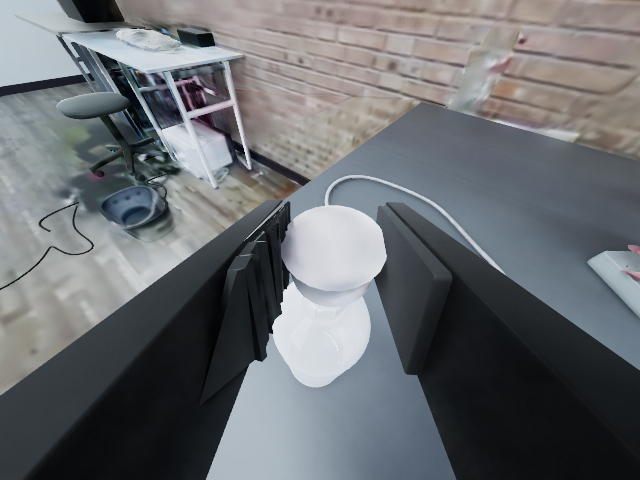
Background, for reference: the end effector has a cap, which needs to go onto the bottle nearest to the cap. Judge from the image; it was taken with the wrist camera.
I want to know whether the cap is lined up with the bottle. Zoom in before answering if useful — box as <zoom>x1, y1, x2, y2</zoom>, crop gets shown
<zoom>250, 190, 420, 360</zoom>
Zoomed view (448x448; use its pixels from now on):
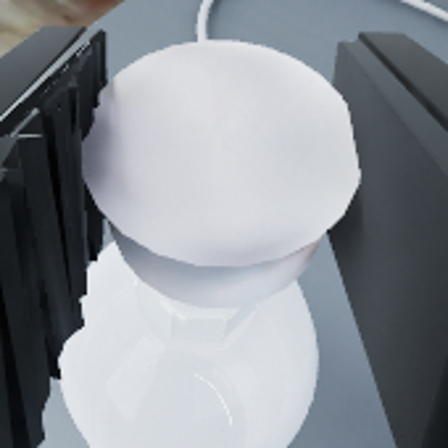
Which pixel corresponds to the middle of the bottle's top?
(201,256)
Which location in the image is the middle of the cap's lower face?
(215,203)
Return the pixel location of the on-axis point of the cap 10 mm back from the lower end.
(217,165)
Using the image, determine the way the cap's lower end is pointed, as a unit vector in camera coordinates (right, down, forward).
[0.02, 0.62, 0.79]
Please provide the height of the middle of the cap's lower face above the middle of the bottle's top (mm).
30 mm
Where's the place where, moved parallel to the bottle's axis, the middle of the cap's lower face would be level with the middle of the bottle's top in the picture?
(201,282)
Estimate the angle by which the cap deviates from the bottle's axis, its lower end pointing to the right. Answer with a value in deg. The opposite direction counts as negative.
3
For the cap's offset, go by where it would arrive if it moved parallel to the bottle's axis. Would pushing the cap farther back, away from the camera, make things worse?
No
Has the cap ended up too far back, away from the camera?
No
